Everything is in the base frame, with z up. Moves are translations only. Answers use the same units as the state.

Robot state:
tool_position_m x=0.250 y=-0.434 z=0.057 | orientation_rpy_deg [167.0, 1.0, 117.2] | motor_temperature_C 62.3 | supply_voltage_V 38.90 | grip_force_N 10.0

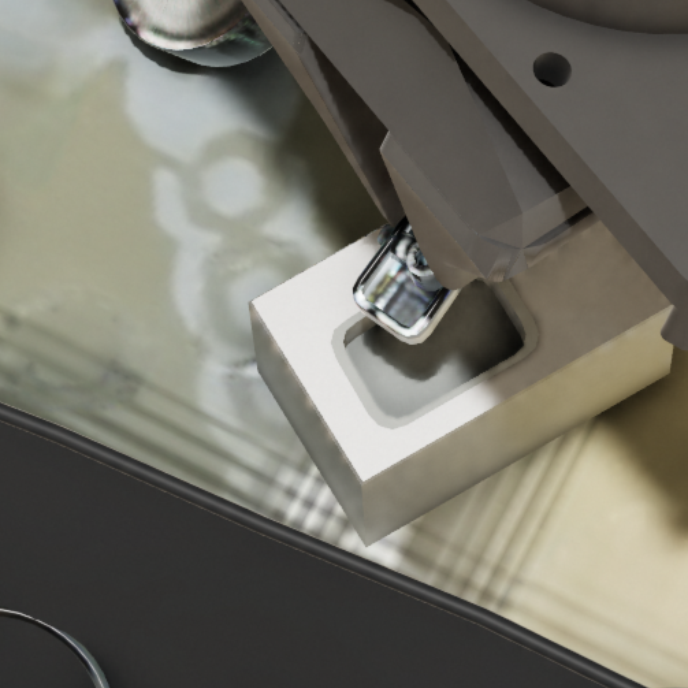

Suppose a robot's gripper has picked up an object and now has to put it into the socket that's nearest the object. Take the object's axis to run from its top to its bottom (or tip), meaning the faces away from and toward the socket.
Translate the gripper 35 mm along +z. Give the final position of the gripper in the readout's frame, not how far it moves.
x=0.250 y=-0.434 z=0.092
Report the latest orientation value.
[167.0, 1.0, 117.2]
